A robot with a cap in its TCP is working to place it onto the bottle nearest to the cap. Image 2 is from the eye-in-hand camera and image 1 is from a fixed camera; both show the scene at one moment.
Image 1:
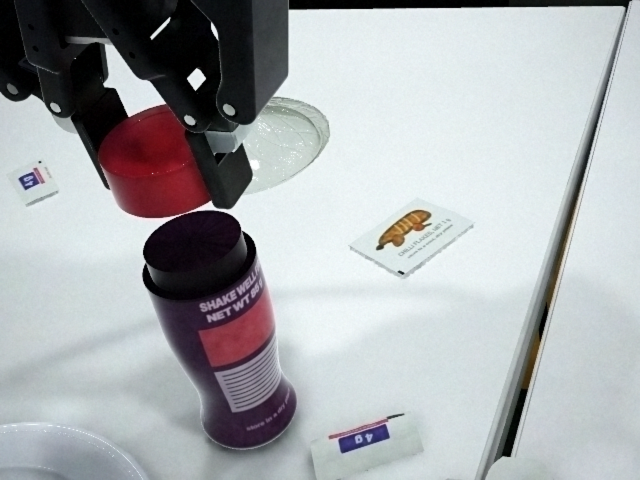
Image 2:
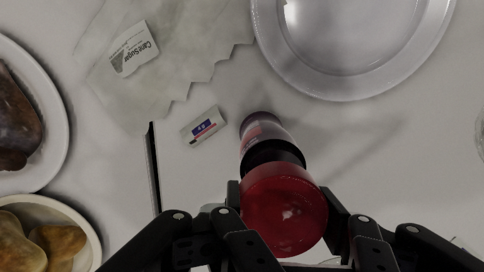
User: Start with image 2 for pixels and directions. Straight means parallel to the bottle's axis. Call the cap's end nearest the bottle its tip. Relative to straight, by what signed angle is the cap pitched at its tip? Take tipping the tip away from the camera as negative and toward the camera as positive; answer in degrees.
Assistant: -3°

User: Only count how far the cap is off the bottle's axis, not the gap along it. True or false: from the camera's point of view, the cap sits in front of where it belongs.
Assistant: True

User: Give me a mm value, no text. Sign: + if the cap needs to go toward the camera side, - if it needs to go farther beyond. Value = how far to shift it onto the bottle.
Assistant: -3

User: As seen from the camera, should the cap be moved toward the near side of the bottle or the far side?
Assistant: far

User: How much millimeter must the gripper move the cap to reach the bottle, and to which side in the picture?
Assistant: 3 mm to the right
